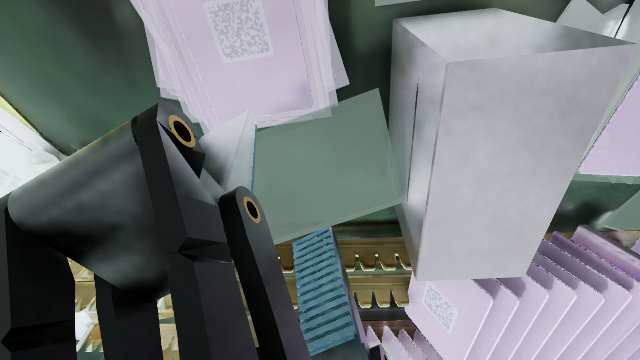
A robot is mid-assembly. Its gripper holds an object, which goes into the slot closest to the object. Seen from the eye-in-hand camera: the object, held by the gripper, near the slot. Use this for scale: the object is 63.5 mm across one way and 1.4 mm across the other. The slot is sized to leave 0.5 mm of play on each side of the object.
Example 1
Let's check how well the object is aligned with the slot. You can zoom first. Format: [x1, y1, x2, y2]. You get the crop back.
[180, 0, 470, 290]
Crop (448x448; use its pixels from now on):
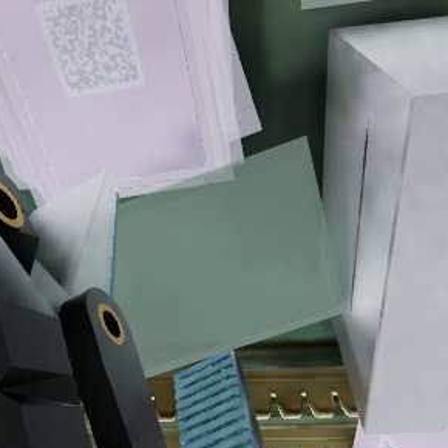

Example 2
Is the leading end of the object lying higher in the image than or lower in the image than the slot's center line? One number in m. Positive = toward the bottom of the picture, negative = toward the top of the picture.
-0.0001

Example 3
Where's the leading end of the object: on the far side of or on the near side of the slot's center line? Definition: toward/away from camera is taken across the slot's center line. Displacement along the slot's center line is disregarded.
far side

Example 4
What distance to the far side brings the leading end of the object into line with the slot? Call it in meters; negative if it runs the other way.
-0.0054
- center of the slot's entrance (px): (357, 233)
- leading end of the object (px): (328, 235)
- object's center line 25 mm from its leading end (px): (249, 262)
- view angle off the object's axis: 80°
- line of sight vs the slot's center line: 77°
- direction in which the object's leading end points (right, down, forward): [0.94, -0.33, -0.09]
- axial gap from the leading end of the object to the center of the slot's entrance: 0.0073 m
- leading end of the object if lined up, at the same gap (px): (332, 235)
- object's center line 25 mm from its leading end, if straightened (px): (245, 241)
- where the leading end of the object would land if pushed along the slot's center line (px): (353, 233)
